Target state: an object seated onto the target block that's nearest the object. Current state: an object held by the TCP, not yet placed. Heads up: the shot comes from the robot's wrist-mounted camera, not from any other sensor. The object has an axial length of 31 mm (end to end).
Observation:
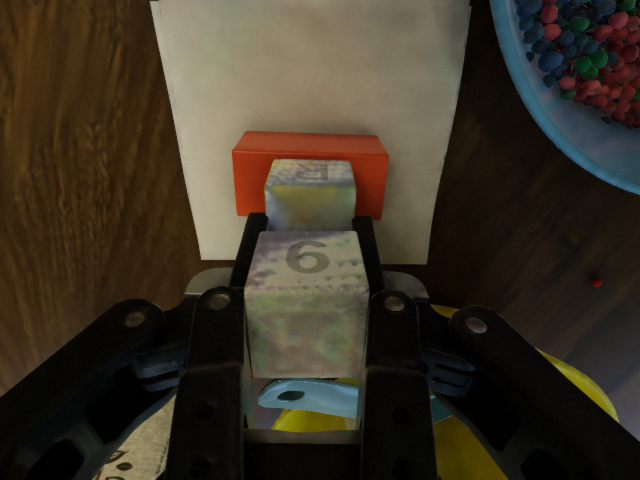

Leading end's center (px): [308, 270]
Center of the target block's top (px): [309, 228]
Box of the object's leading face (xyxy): [259, 229, 357, 307]
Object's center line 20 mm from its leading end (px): [307, 311]
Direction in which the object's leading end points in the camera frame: [-0.01, -0.48, 0.88]
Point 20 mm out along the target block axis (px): [308, 260]
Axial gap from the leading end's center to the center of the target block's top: 11.5 mm
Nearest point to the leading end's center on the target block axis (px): [309, 245]
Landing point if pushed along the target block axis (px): [309, 252]
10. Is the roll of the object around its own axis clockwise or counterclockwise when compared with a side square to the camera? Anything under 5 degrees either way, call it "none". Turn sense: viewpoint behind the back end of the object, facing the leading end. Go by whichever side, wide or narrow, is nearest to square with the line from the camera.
none
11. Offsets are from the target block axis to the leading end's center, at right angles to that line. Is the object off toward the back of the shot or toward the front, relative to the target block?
Toward the back
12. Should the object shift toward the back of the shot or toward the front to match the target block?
Toward the front
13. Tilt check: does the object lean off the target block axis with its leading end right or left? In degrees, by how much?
0 degrees
